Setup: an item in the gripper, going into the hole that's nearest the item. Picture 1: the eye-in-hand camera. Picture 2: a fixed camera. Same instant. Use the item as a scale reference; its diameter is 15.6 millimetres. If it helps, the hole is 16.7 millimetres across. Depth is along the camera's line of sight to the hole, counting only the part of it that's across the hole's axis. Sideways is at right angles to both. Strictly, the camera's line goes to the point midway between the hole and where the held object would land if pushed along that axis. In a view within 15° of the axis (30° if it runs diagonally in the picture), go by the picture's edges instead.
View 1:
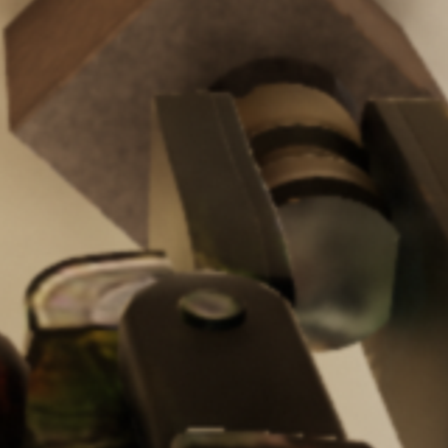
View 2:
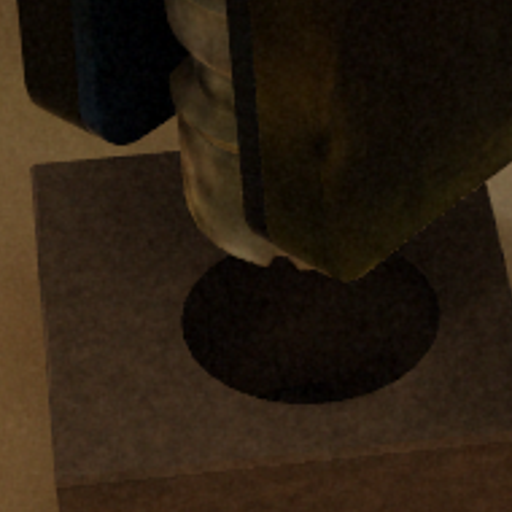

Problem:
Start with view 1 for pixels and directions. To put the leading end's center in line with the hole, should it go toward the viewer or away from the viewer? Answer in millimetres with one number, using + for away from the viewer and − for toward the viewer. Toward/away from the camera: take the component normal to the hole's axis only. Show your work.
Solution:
View 1: leading end at (276, 154), hole at (274, 137)
View 2: leading end at (309, 201), hole at (310, 316)
Let g be the gap along the axis, d the offset away from view 1's camera, and s the offset to the right in view 1
s ≈ -0.4 mm
In view 1 it looks 1.4 mm out along the axis: 0.43 g + 0.9 d = 1.4
In view 2 it looks 7.1 mm out along the axis: 0.76 g - 0.61 d - 0.22 s = 7.1
Solving: g = 7.6 mm, d = -2.1 mm
=> 2.1
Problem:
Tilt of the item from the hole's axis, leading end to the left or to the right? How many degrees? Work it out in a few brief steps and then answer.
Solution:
Leading end at (276, 154)
20 mm back along its center line: (313, 260)
If it were straight, that would be at (315, 254)
The difference has a component of 3.8 px to the left
At about 12.16 px/mm, that's 3.8 / 12.16 = 0.3 mm
Its rear end leans asin(0.3 / 20) = 1° that way, so its leading end points to the right
=> Right, 1°
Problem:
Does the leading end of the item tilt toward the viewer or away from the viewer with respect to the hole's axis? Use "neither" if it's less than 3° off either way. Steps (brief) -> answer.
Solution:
If it were straight, the item would be seen about 26° from end-on
It's seen about 27° from end-on
Its rear end leans 27 - 26 = 1° away from the viewer, so its leading end points toward the viewer
=> neither
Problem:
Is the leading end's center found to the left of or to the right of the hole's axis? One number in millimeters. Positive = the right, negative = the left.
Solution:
-0.4
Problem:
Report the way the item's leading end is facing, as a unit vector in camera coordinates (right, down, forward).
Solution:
[-0.03, -0.32, 0.95]
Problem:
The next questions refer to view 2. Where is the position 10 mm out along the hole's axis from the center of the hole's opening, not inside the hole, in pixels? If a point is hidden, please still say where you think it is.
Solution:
(303, 191)
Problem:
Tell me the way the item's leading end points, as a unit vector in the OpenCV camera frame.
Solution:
[0.03, 0.61, 0.80]
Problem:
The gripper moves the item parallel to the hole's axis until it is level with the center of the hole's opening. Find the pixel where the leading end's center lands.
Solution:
(314, 295)
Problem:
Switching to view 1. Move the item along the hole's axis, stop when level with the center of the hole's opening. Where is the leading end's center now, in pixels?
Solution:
(264, 121)
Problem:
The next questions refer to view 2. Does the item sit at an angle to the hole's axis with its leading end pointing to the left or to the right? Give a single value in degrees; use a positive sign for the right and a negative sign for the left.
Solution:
1
